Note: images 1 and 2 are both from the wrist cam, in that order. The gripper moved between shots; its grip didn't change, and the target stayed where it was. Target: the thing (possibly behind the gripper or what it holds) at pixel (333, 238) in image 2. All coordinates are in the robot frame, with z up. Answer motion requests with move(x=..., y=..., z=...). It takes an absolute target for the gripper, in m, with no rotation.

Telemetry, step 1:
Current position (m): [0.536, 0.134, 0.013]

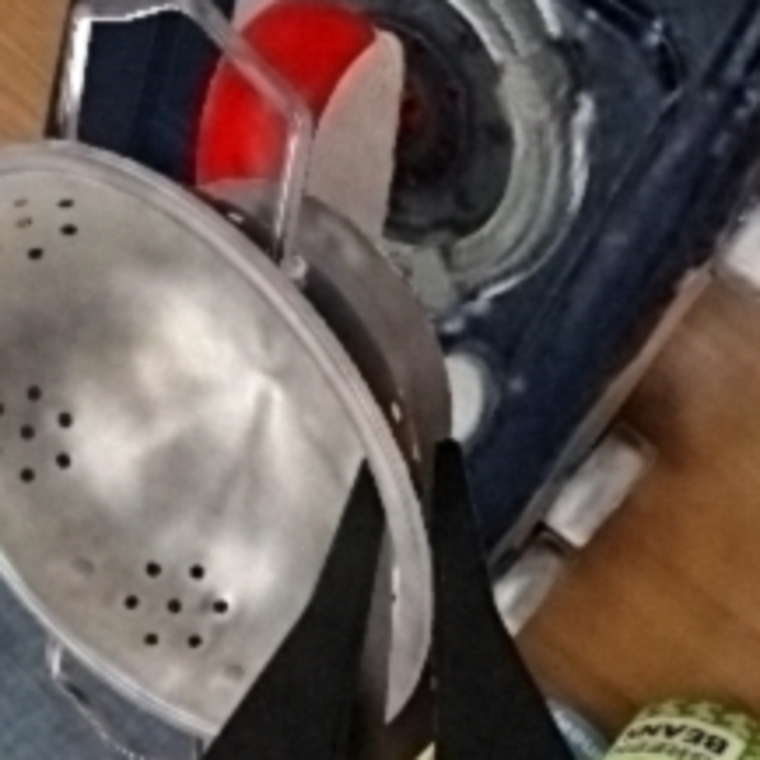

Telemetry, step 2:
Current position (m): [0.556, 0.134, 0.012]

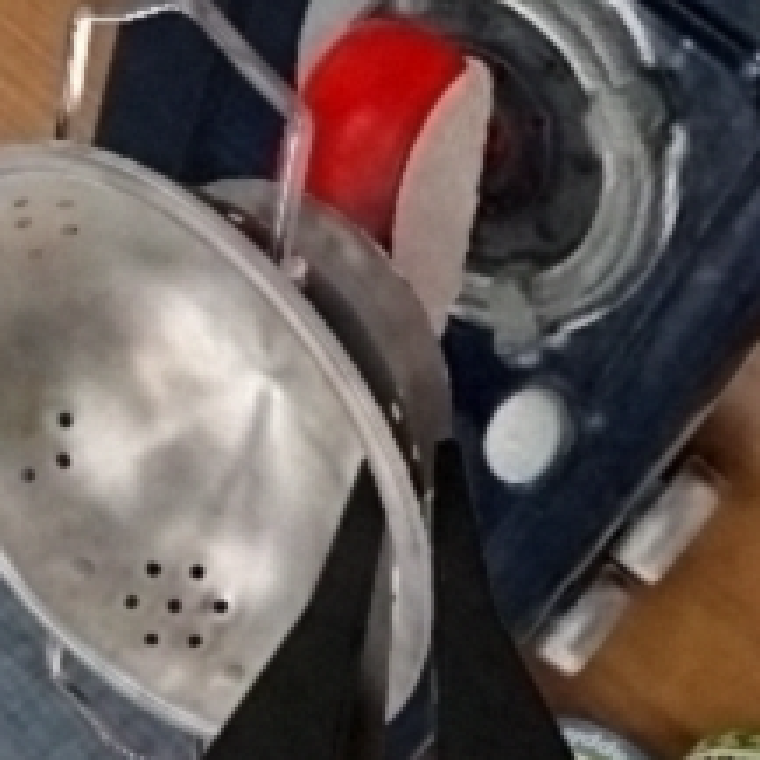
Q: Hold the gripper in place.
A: move(x=0.556, y=0.134, z=0.012)
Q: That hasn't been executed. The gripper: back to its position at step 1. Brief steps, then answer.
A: Now at [0.556, 0.134, 0.012]
Move by [-0.020, 0.000, 0.001]
x: 0.556 - 0.020 = 0.536
y: 0.134 + 0.000 = 0.134
z: 0.012 + 0.001 = 0.013
=> move(x=0.536, y=0.134, z=0.013)
